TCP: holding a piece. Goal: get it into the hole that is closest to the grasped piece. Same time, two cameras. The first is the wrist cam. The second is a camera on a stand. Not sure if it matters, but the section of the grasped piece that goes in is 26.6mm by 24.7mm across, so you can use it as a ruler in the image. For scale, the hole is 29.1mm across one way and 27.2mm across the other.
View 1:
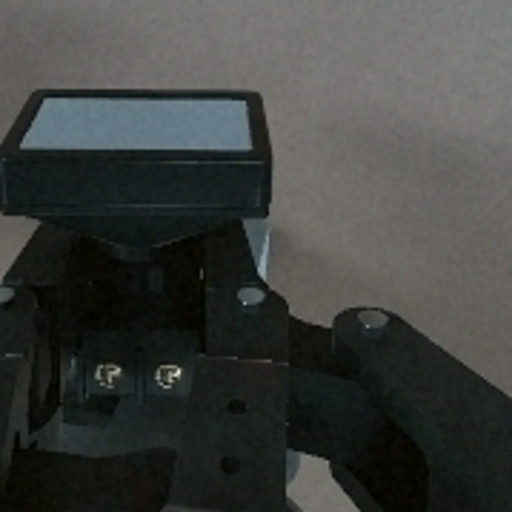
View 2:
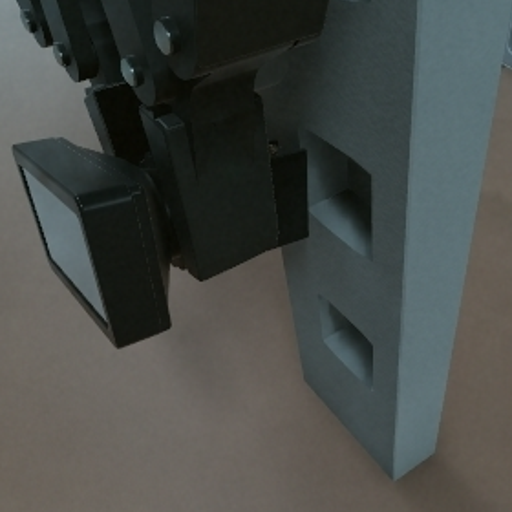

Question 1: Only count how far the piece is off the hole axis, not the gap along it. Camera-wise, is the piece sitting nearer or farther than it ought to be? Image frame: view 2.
farther

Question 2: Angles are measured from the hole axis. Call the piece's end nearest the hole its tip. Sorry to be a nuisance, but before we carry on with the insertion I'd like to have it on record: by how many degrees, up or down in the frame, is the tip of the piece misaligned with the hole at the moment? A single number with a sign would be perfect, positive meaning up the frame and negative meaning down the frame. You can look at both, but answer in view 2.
-9°

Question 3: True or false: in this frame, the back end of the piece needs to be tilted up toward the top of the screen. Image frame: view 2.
False

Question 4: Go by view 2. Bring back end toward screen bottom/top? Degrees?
Toward screen bottom, 9°

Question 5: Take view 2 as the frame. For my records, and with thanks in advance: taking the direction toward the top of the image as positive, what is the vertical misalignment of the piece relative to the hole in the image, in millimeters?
+9.1 mm

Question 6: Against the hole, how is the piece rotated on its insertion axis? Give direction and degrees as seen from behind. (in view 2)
Anticlockwise 11°

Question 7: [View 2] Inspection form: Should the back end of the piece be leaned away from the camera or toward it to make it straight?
The back end should be leaned 10° away from the camera.
